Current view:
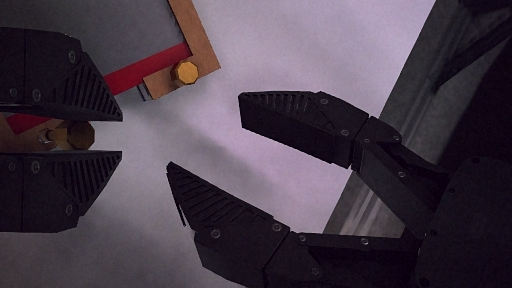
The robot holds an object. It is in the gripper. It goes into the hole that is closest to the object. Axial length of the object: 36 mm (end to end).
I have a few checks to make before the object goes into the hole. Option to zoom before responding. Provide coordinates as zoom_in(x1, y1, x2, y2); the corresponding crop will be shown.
zoom_in(0, 90, 100, 190)
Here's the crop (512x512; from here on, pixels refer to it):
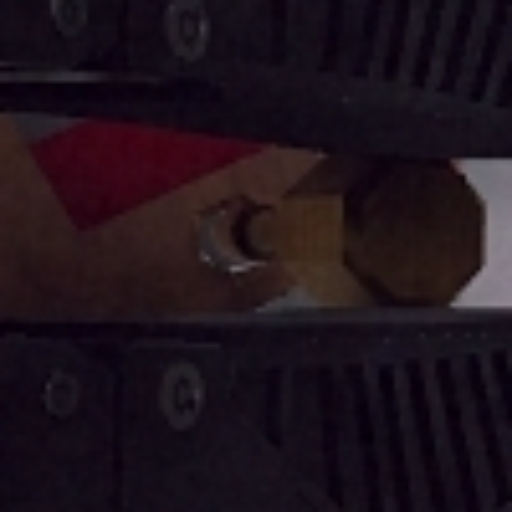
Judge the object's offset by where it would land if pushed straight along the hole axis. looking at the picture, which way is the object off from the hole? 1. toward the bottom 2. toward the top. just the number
2
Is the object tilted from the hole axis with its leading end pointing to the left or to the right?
Left
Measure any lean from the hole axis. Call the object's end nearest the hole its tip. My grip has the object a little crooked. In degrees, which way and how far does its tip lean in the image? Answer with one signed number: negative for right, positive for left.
26°
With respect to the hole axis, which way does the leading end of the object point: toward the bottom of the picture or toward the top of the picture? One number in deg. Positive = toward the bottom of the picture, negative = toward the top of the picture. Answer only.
1
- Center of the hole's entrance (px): [238, 240]
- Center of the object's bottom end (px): [220, 232]
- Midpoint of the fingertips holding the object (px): [486, 234]
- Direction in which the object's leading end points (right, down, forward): [-0.82, -0.01, 0.57]
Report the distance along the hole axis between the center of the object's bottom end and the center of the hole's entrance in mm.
Unclear from nearly end-on: roughly 3 to 30 mm. A side view would help.
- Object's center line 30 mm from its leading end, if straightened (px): [236, 242]
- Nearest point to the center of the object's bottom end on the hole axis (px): [242, 242]
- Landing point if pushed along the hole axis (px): [217, 230]
